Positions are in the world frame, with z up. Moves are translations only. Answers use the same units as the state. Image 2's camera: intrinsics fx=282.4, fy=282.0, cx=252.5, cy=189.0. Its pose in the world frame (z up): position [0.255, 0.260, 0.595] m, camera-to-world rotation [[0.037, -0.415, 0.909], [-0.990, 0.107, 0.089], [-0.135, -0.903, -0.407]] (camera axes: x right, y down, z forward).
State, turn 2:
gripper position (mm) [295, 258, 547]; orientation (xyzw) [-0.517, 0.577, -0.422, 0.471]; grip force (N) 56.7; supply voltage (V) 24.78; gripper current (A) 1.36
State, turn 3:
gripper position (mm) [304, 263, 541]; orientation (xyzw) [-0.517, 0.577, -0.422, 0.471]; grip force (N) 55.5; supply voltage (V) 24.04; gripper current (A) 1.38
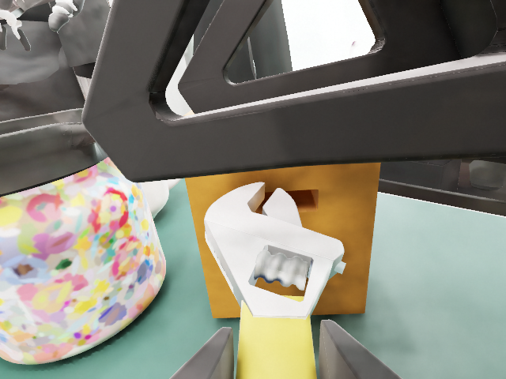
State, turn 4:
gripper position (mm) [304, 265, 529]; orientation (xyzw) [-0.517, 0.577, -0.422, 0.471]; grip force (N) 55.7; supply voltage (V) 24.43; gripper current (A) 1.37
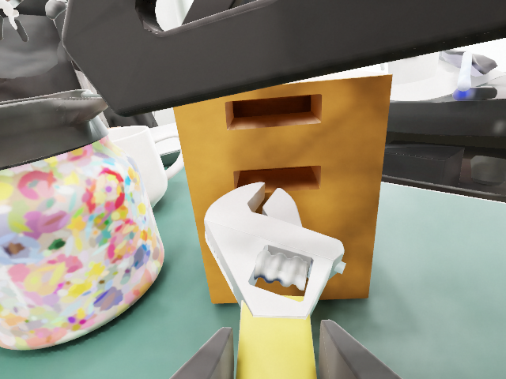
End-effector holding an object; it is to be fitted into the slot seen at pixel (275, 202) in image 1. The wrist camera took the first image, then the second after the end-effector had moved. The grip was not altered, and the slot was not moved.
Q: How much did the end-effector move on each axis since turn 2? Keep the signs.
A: [9, 7, -18]
